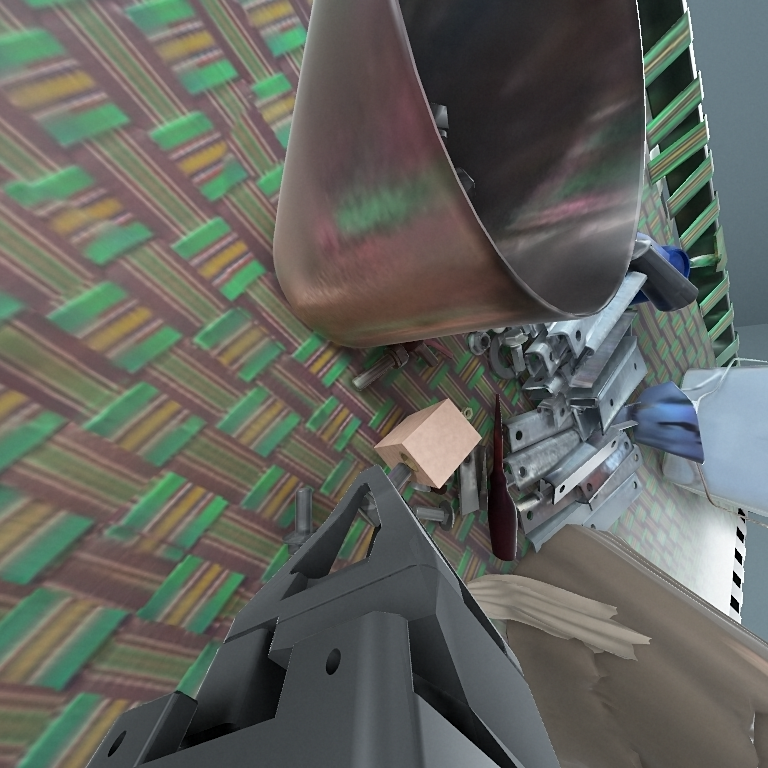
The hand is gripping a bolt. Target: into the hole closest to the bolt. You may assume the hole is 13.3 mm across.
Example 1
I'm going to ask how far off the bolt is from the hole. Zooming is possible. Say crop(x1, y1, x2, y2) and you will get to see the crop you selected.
crop(320, 430, 420, 530)
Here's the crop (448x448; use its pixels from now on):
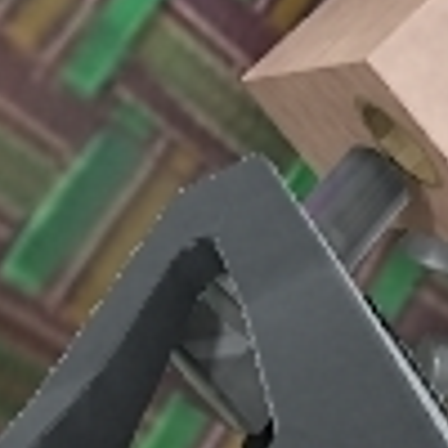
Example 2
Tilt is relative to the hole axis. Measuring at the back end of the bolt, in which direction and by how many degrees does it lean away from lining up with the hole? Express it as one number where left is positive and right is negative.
-3.4°
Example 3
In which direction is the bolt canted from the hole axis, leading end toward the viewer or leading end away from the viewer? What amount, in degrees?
4.2 degrees away
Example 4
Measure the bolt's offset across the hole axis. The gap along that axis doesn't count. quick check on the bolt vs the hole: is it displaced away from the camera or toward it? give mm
away from the camera, 7.6 mm
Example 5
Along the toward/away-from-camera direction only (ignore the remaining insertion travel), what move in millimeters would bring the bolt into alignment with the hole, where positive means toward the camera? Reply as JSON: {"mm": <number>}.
{"mm": 7.6}
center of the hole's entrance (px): [396, 142]
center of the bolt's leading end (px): [384, 166]
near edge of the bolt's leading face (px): [393, 158]
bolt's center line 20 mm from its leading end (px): [288, 281]
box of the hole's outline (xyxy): [361, 103, 433, 181]
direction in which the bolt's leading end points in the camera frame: [0.67, -0.57, 0.48]
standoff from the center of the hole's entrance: 1.5 mm
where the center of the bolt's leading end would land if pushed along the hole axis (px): [392, 159]
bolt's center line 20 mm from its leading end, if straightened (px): [280, 275]
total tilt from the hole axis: 5.4 degrees
